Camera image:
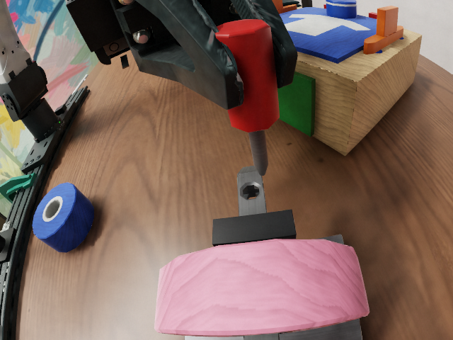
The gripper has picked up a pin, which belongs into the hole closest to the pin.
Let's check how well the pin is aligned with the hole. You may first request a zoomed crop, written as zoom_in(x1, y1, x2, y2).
zoom_in(210, 120, 310, 220)
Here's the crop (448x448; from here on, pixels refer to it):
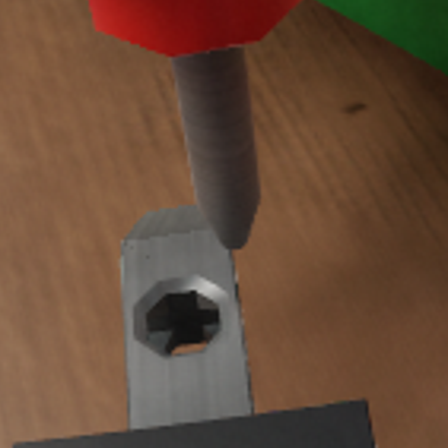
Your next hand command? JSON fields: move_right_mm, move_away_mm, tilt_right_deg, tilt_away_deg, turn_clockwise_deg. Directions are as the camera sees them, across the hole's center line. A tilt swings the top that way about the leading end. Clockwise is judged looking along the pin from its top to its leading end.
{"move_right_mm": -6.0, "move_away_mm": -2.2, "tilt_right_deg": -1, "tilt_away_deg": -1, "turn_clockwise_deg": 0}
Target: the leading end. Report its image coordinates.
(234, 241)
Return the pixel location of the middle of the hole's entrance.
(181, 315)
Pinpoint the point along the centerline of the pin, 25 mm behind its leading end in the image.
(202, 17)
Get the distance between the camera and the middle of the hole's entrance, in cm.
9.6 cm
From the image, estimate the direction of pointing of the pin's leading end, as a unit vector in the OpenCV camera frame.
[0.20, 0.66, 0.73]
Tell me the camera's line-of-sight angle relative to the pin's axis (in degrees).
41 deg
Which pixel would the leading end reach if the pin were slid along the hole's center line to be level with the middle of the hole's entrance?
(241, 284)
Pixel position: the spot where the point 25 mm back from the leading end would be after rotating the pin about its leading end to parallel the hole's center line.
(197, 20)
